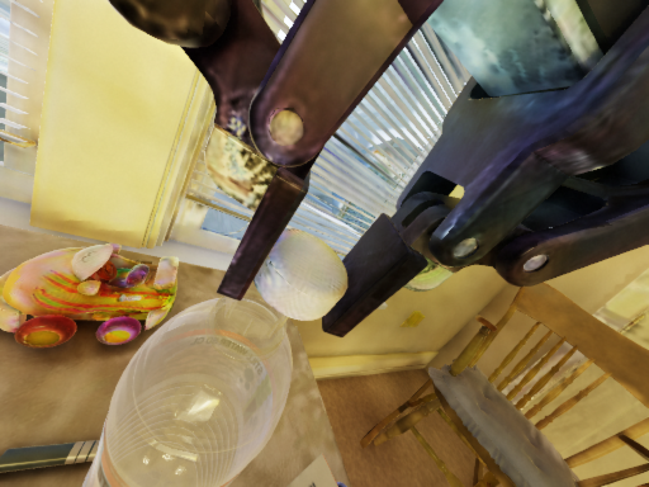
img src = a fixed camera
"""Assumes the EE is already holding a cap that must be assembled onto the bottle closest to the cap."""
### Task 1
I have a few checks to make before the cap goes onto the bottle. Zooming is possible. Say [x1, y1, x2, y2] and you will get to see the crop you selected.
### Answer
[170, 190, 380, 400]
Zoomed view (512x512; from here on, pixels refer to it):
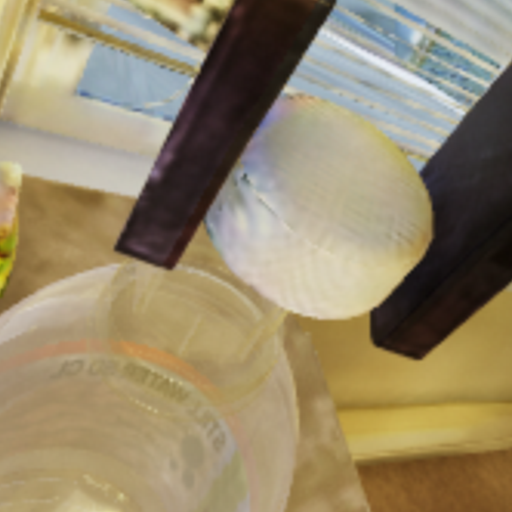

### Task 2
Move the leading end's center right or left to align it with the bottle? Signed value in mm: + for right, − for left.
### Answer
-6.1

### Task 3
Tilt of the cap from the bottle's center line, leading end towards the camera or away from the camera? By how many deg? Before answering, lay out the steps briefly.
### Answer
Leading end at (306, 219)
10 mm back along its center line: (343, 169)
If it were straight, that would be at (343, 160)
The difference has a component of 6.1 px towards the camera
At about 2.89 px/mm, that's 6.1 / 2.89 = 2.1 mm
Its upper end leans asin(2.1 / 10) = 12° that way, so its leading end points away from the camera
Answer: Away, 12°

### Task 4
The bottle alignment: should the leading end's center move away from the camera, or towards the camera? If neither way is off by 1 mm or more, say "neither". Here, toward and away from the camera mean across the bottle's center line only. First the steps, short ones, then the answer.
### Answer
Leading end at (306, 219), bottle at (227, 266)
Gap along the axis ≈ 17.1 mm
Pushed straight on, it lands at (249, 309)
Its miss has a component of 26.5 px towards the camera
Scale that way ≈ 4.53 px/mm
Offset = 26.5 / 4.53 = 5.8 mm
Answer: Away

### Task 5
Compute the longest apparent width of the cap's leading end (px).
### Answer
220 px

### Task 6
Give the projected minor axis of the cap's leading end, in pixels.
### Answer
149 px

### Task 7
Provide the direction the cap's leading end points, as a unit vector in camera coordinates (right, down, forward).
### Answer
[-0.54, 0.71, 0.46]

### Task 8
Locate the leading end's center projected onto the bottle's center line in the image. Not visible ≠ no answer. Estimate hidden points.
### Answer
(279, 180)
